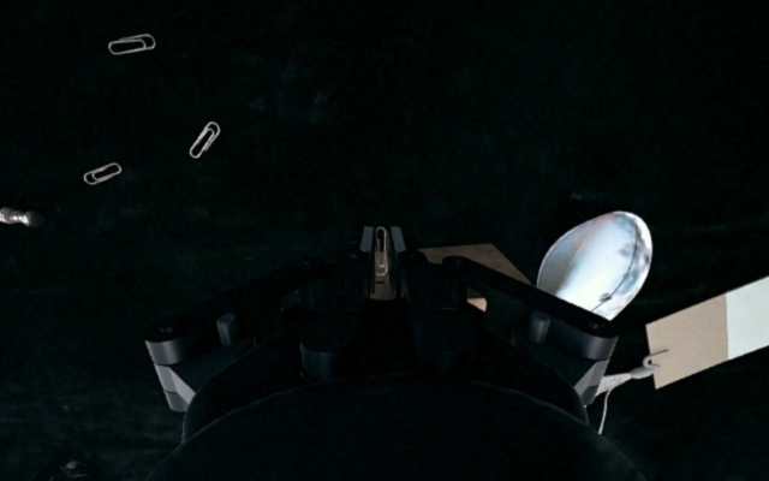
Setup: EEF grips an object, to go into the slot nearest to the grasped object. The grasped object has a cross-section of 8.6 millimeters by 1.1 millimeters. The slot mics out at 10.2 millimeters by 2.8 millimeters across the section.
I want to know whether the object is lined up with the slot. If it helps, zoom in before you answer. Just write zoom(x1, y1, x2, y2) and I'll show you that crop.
zoom(330, 160, 460, 290)
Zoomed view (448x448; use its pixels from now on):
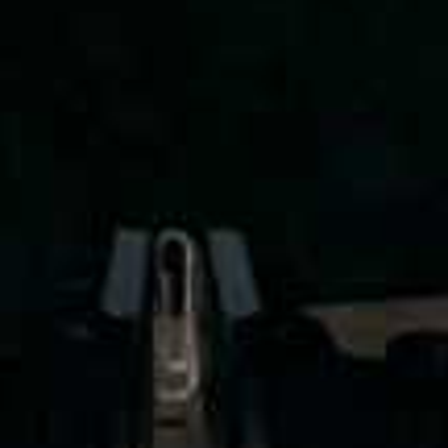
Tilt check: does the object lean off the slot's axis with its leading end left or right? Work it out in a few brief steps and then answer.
Leading end at (172, 399)
20 mm back along its center line: (176, 284)
If it were straight, that would be at (162, 290)
The difference has a component of 15.0 px right
At about 6.02 px/mm, that's 15.0 / 6.02 = 2.5 mm
Its tail end leans asin(2.5 / 20) = 7° that way, so its leading end points left
Answer: Left
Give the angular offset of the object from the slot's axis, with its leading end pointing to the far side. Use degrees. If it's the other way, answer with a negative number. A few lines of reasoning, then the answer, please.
If it were straight, the object would be seen about 63° from end-on
It's seen about 73° from end-on
Its tail end leans 73 - 63 = 10° to the far side, so its leading end points to the near side
Answer: -10
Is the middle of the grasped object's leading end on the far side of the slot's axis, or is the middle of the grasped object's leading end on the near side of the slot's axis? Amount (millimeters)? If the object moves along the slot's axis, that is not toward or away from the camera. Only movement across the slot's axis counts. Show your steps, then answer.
Leading end at (172, 399), slot at (154, 423)
Gap along the axis ≈ 4.8 mm
Pushed straight in, it lands at (174, 424)
Its miss has a component of 2.9 px to the near side
Scale that way ≈ 2.76 px/mm
Offset = 2.9 / 2.76 = 1.1 mm
Answer: Near side, 1.1 mm
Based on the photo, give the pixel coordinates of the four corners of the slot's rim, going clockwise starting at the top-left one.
(125, 421), (183, 417), (183, 425), (124, 429)
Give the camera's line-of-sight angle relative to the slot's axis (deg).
62°
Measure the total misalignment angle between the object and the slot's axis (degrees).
12°
